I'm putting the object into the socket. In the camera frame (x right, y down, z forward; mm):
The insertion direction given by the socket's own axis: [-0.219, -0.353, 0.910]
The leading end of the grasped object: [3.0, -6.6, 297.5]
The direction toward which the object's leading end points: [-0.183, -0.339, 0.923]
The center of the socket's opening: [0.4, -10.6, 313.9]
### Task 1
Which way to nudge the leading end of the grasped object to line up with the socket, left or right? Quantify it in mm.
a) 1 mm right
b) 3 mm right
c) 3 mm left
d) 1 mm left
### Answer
a
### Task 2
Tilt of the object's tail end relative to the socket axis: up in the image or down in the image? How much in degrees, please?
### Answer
up, 1.0°
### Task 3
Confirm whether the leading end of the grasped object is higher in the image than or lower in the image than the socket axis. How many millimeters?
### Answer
higher, 2 mm
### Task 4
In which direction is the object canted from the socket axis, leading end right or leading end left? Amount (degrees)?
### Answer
right, 2.1°
